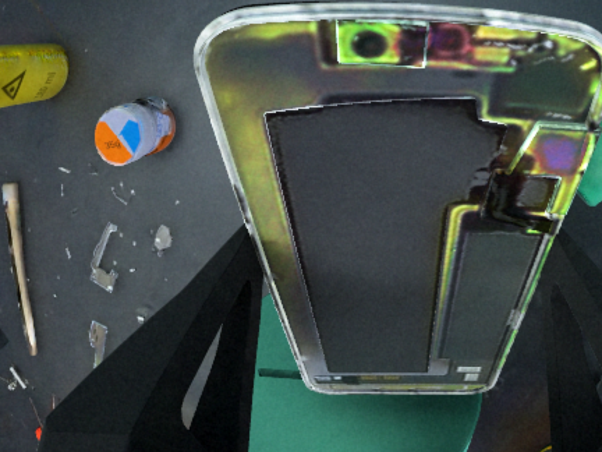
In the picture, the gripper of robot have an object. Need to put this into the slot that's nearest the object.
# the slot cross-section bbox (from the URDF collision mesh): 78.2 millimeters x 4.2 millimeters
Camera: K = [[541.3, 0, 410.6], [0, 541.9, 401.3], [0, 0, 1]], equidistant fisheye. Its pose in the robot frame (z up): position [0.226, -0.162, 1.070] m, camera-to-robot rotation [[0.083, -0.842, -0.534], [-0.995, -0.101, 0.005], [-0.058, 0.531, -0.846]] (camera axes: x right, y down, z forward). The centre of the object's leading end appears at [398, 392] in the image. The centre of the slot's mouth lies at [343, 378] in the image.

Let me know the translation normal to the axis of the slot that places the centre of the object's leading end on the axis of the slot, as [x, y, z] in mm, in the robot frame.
[4.2, 24.9, -6.7]
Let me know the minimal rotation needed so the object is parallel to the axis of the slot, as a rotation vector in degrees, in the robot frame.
[-1, 3, 1]
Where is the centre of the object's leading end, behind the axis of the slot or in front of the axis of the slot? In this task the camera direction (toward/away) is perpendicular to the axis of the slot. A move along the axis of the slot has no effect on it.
in front
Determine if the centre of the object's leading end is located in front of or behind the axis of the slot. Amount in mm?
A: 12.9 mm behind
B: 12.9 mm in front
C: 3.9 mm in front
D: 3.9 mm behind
B
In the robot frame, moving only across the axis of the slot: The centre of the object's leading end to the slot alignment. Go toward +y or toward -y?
+y
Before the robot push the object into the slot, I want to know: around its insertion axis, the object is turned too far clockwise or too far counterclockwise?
Too far counterclockwise
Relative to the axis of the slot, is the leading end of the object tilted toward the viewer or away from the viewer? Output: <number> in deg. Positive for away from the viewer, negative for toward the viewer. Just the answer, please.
4
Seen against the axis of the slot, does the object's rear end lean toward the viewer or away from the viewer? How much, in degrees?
toward, 4 degrees
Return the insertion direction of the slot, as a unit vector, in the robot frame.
[-0.84, -0.01, -0.55]
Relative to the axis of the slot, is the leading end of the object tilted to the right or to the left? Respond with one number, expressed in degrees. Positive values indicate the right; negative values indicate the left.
-1
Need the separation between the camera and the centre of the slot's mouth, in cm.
23.7 cm
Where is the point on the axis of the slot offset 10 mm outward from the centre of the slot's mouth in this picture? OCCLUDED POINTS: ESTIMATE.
[341, 367]
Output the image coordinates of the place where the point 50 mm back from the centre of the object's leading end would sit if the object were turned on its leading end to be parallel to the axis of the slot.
[399, 327]
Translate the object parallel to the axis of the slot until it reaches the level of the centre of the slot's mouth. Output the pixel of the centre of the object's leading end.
[398, 400]
